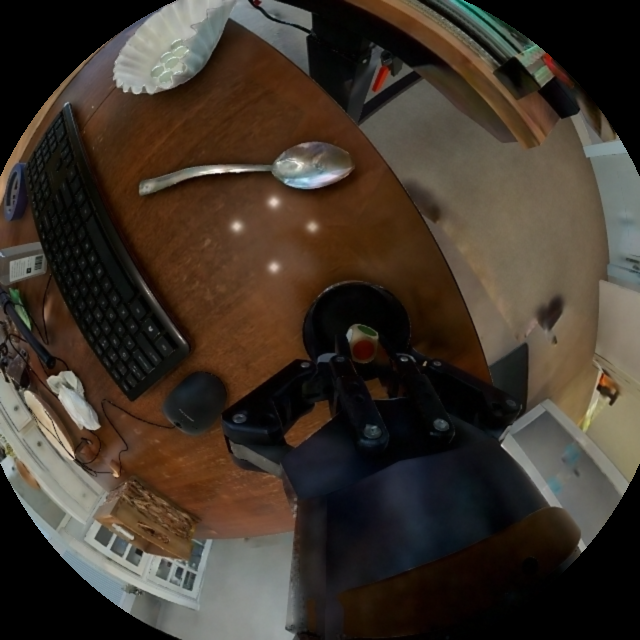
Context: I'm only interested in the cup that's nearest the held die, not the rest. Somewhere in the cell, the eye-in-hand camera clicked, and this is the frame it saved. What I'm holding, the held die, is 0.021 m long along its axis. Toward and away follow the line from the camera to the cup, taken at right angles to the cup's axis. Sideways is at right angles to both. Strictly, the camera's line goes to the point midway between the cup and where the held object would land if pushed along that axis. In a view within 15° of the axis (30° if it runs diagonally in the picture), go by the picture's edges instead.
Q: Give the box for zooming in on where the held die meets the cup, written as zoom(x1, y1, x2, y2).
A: zoom(270, 260, 440, 430)
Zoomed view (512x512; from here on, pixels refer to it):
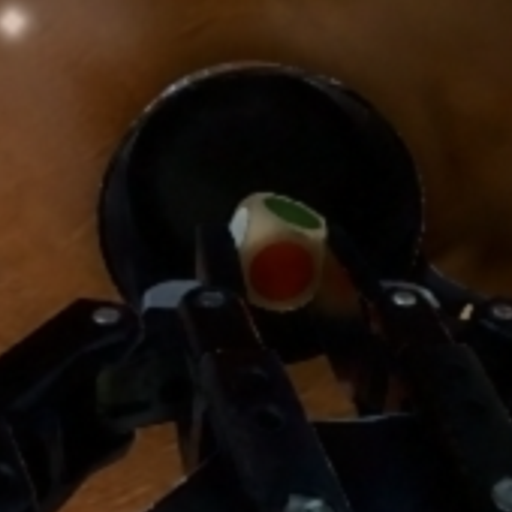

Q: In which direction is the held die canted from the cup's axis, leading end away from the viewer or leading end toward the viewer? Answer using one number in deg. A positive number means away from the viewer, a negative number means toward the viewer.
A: -1

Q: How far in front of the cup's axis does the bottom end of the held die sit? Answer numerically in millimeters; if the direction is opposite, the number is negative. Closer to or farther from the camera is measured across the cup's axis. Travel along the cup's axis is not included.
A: -0.4

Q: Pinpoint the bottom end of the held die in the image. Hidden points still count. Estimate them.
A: (268, 232)

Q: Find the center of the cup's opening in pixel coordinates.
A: (265, 228)

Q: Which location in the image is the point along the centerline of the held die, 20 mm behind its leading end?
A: (280, 268)

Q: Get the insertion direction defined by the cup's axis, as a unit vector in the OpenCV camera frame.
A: [0.00, -0.32, 0.95]

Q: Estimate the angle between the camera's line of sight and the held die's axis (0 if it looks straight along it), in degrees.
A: 26°

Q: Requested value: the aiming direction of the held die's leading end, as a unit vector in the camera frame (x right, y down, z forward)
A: [0.01, -0.34, 0.94]

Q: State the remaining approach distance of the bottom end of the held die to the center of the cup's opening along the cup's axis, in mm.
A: 1.8 mm

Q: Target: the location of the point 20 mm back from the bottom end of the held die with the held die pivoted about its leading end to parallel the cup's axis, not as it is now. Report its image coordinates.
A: (281, 267)

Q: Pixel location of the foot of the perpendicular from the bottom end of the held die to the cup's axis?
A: (266, 231)

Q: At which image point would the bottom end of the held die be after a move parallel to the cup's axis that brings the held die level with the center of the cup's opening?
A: (267, 229)
